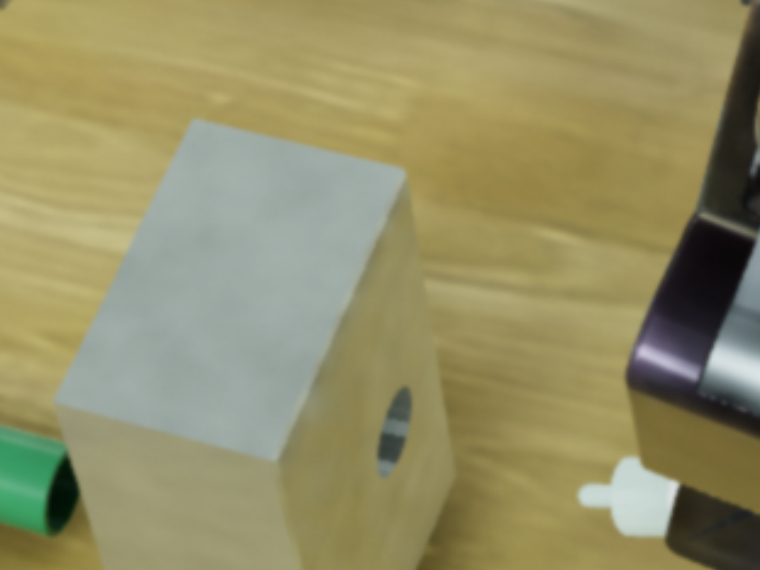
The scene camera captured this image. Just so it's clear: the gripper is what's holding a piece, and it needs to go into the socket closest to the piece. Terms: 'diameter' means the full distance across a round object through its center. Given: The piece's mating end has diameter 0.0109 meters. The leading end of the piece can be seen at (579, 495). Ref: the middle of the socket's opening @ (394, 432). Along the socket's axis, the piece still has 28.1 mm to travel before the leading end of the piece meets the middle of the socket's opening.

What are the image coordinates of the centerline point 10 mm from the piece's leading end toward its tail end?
(642, 496)

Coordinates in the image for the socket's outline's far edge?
(406, 435)

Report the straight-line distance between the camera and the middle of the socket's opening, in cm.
54.5 cm

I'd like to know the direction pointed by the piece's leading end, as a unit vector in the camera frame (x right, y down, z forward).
[-0.84, 0.03, 0.55]

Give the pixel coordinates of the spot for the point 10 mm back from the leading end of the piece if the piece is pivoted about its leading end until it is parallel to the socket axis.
(647, 513)

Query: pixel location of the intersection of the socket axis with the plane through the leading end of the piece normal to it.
(582, 481)

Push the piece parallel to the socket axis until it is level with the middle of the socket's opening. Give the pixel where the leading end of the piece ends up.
(392, 446)

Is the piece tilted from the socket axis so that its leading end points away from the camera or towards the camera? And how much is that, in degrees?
17.3° away

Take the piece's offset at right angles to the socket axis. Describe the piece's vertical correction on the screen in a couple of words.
Move it up

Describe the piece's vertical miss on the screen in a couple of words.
Too far down

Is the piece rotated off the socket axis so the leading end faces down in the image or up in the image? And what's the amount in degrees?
12.0° down

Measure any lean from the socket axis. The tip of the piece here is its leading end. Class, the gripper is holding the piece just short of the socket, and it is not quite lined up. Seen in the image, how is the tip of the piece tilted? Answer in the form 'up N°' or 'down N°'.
down 12.0°
